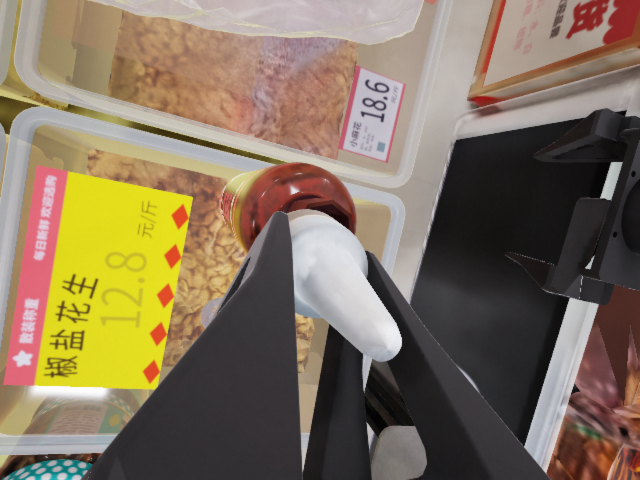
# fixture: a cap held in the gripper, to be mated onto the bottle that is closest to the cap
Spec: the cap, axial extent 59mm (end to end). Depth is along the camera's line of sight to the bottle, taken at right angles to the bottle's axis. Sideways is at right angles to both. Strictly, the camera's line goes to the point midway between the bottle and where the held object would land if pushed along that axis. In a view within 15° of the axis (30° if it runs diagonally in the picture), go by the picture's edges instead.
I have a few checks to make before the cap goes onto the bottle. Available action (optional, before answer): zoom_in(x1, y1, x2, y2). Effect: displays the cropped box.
zoom_in(220, 140, 490, 410)
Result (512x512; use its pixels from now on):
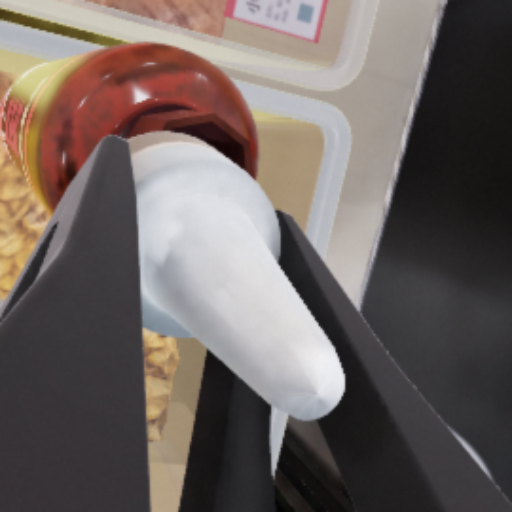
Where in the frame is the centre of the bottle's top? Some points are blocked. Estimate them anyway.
(199, 175)
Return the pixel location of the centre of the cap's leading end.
(160, 212)
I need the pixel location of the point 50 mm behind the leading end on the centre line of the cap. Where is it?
(279, 350)
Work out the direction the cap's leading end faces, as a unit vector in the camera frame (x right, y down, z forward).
[-0.28, -0.25, 0.93]
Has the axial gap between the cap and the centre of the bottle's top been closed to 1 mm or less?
no
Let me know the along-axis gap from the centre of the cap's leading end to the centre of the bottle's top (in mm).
4.9 mm
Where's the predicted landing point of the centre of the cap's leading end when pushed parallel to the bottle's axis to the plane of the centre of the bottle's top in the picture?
(152, 207)
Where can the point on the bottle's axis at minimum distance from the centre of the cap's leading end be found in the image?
(208, 178)
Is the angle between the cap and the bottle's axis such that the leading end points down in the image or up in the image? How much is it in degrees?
up, 6.4 degrees
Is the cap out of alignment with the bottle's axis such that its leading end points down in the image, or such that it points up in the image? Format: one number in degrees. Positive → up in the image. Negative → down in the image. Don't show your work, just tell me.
6.4
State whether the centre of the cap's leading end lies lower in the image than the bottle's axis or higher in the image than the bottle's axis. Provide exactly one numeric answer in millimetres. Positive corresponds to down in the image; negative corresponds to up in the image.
8.7
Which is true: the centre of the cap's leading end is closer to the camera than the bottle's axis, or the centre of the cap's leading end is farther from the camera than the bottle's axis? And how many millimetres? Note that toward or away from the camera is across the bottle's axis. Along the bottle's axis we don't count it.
closer, 5.3 mm
